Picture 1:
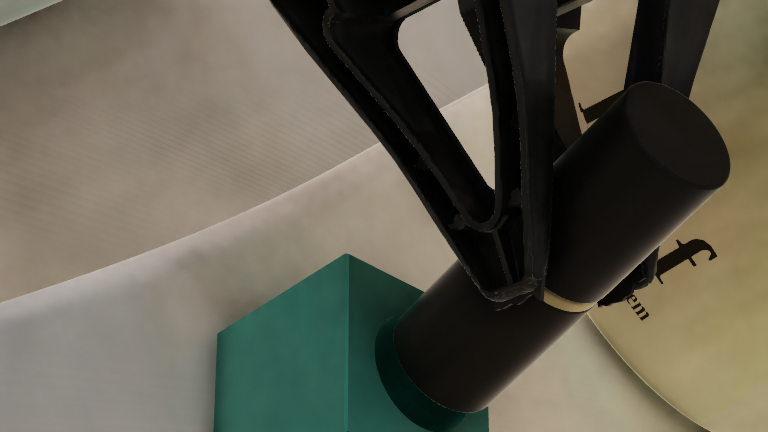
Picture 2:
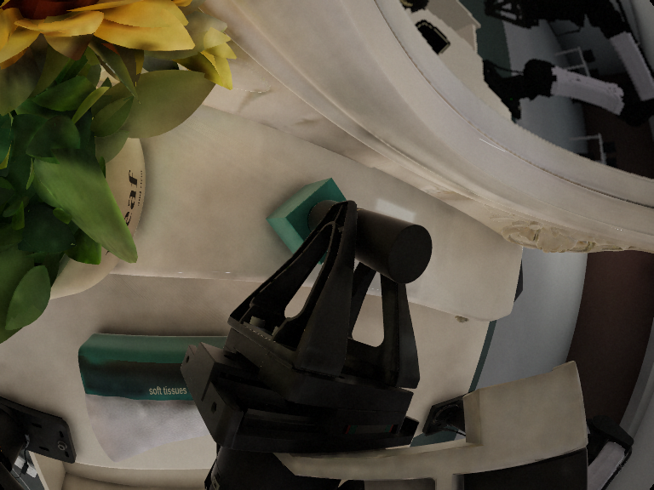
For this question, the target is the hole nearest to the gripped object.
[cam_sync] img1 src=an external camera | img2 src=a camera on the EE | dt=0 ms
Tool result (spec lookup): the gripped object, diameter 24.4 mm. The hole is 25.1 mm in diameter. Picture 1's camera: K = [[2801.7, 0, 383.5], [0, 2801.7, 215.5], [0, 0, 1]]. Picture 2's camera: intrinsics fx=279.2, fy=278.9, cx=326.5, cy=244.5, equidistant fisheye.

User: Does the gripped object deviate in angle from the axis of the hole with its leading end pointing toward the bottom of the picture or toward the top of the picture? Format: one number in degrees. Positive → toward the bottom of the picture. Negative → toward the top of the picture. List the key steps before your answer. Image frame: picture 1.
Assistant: Leading end at (443, 361)
50 mm back along its center line: (598, 211)
If it were straight, that would be at (628, 255)
The difference has a component of 53.4 px toward the top of the picture
At about 5.41 px/mm, that's 53.4 / 5.41 = 9.9 mm
Its tail end leans asin(9.9 / 50) = 11° that way, so its leading end points toward the bottom of the picture
So: 11
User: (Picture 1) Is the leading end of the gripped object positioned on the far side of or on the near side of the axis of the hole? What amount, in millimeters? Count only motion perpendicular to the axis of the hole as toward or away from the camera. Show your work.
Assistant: Picture 1: leading end at (443, 361), hole at (422, 372)
Picture 2: leading end at (326, 219), hole at (325, 220)
Let g be the gap along the axis, d the offset away from picture 1's camera, and s the offset downward in picture 1
s ≈ 0.2 mm
In picture 1 it looks 4.7 mm out along the axis: 0.78 g + 0.62 d = 4.7
In picture 2 it looks 0.7 mm out along the axis: 0.48 g - 0.86 d + 0.15 s = 0.7
Solving: g = 4.6 mm, d = 1.8 mm
So: far side, 1.8 mm
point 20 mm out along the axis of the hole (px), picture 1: (493, 332)
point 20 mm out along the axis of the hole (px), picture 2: (342, 220)
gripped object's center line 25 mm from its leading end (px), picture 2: (347, 228)
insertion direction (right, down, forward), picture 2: [-0.49, -0.07, 0.87]
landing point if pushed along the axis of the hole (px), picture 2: (323, 219)
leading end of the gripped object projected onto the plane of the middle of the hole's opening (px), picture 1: (427, 370)
